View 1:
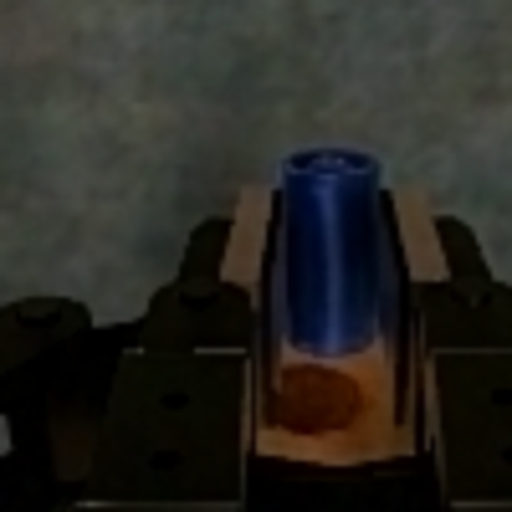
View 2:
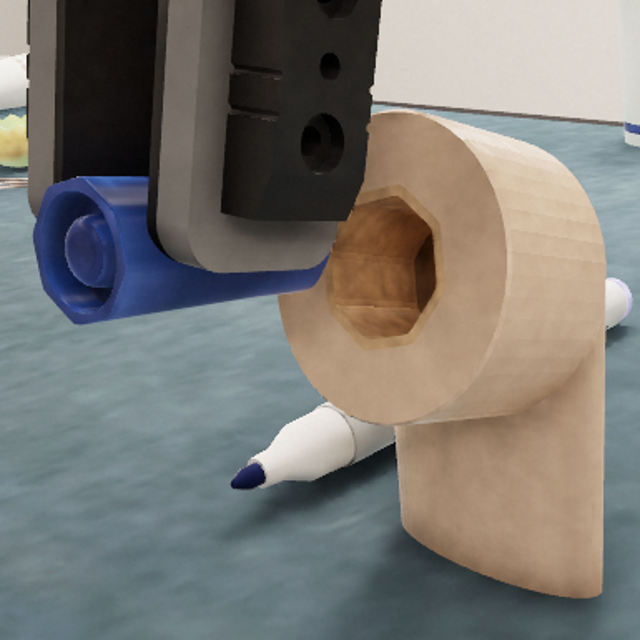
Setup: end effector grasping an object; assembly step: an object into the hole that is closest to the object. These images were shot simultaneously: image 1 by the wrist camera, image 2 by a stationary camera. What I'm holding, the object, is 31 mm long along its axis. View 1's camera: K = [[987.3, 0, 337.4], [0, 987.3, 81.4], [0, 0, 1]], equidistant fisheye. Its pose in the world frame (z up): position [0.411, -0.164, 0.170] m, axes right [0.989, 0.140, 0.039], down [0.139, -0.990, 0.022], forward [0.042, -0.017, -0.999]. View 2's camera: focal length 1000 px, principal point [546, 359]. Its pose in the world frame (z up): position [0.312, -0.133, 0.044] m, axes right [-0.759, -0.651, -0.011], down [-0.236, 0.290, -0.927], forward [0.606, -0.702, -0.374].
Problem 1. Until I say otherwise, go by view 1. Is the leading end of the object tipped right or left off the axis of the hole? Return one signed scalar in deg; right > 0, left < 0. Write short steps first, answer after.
Leading end at [331, 338]
30 mm back along its center line: [330, 167]
If it were straight, that would be at [342, 177]
The difference has a component of 13.0 px left
At about 6.38 px/mm, that's 13.0 / 6.38 = 2.0 mm
Its rear end leans asin(2.0 / 30) = 4° that way, so its leading end points right
Answer: 4

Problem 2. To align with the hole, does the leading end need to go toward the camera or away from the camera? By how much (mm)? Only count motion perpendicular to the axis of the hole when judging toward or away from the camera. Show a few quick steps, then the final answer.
View 1: leading end at [331, 338], hole at [308, 397]
View 2: leading end at [289, 236], hole at [381, 268]
Let g be the gap along the axis, d the offset away from view 1's camera, and s the offset to the right in view 1
s ≈ 3.3 mm
In view 1 it looks 10.4 mm out along the axis: 0.79 g + 0.61 d - 0.01 s = 10.4
In view 2 it looks -3.1 mm across the axis (down is positive): 0.99 d - 0.14 s = -3.1
Solving: g = 15.3 mm, d = -2.7 mm
Answer: Away, 2.7 mm

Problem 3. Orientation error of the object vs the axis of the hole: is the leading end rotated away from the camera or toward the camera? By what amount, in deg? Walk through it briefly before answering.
If it were straight, the object would be seen about 56° from end-on
It's seen about 64° from end-on
Its rear end leans 64 - 56 = 8° away from the camera, so its leading end points toward the camera
Answer: Toward, 8 degrees

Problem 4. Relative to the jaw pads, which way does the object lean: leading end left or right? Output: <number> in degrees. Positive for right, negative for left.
0

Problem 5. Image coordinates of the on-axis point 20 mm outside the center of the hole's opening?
[313, 304]

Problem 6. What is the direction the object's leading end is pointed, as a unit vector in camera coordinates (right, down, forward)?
[0.00, 0.98, 0.19]

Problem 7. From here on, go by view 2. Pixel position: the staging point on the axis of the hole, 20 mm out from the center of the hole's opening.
[273, 258]

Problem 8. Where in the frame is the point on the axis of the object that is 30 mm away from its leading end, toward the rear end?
[85, 251]

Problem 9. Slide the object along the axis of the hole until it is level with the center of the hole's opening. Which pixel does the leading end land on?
[368, 246]

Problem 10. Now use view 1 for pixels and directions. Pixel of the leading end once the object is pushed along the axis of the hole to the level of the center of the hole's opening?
[326, 408]
